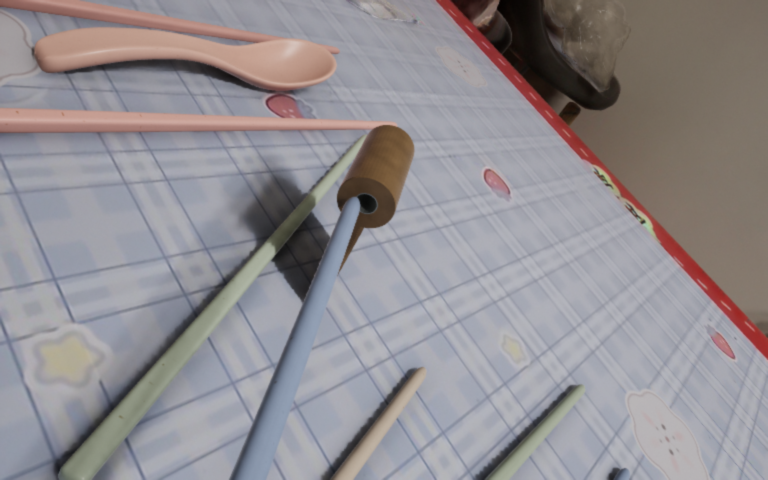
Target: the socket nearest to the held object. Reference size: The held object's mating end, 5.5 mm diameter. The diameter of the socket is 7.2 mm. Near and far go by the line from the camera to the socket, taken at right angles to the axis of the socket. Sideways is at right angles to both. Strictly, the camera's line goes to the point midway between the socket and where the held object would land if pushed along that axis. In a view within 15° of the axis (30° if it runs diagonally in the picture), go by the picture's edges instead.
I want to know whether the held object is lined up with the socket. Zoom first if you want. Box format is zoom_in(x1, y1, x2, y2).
zoom_in(320, 160, 420, 260)
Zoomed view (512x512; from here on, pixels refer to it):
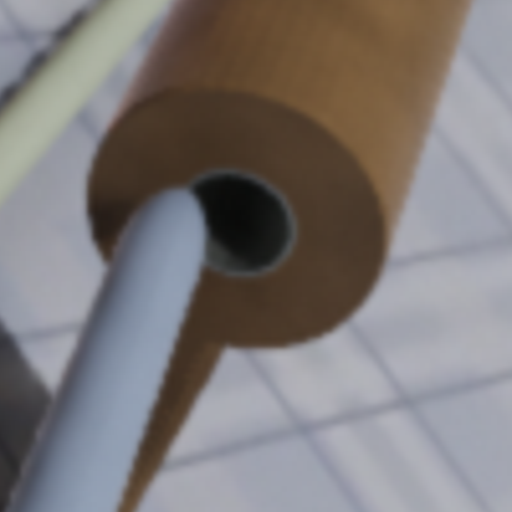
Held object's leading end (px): (181, 197)
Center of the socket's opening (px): (234, 223)
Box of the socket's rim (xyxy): [179, 175, 290, 271]
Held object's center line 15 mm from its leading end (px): (128, 336)
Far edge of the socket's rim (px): (215, 266)
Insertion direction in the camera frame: [0.20, -0.59, 0.78]
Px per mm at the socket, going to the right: 15.7
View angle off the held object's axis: 35°
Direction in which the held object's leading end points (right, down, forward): [0.16, -0.60, 0.78]
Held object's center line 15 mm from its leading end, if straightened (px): (119, 332)
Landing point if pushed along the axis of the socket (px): (189, 180)
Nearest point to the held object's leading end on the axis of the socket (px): (227, 241)

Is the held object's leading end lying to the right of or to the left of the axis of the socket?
Left

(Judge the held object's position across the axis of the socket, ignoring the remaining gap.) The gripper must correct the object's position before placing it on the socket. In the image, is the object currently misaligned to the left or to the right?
To the left

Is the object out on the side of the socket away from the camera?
No
